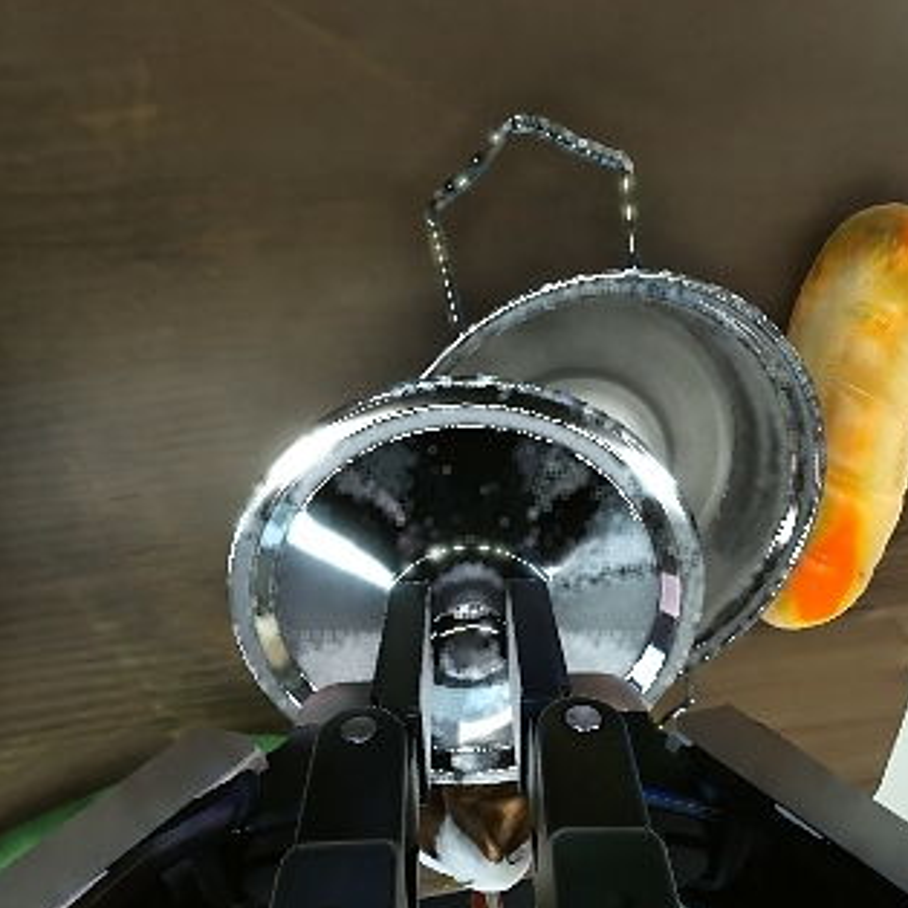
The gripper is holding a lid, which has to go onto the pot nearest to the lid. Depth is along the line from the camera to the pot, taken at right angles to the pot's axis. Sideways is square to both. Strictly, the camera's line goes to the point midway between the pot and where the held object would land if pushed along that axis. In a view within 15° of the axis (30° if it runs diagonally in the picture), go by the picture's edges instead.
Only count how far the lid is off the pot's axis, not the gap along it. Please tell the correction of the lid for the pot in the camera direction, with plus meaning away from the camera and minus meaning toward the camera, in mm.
-3 mm
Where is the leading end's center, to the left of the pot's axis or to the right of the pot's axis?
left
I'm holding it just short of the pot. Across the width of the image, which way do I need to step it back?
To the right.
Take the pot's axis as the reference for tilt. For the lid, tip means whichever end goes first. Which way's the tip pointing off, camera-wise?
Away from the camera.
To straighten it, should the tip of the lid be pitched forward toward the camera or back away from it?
The tip should be pitched forward toward the camera.
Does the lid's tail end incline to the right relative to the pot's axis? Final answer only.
no
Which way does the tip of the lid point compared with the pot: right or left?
Right
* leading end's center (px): x=470, y=613
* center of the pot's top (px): x=602, y=530
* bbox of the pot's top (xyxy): [370, 266, 828, 707]
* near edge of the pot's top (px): x=529, y=288
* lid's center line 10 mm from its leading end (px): x=471, y=640
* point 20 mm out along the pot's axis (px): x=631, y=577
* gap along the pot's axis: 7 mm
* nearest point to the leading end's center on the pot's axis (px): x=611, y=545
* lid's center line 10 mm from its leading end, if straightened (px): x=476, y=640
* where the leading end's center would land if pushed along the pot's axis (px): x=466, y=596
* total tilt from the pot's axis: 5 deg
